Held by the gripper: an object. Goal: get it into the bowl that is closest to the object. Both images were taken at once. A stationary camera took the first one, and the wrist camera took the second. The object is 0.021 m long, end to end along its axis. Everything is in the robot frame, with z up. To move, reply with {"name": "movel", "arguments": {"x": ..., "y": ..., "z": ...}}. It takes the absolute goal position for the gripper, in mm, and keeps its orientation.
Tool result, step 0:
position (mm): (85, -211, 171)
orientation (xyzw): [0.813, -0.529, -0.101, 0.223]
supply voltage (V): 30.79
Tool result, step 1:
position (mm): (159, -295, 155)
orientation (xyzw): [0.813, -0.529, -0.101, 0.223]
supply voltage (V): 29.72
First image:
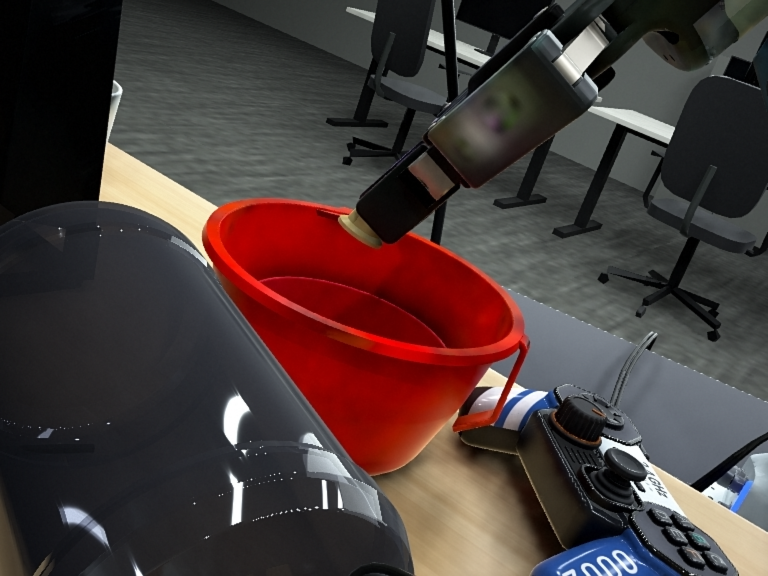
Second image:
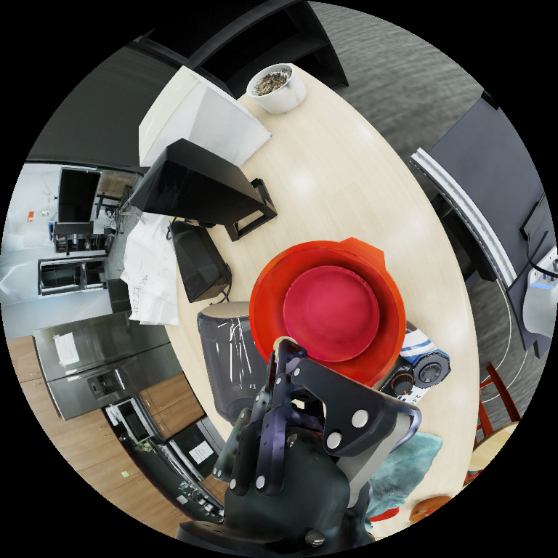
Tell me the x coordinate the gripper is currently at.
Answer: 159

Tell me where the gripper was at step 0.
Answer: (85, -211, 171)

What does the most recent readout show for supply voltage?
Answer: 29.72 V
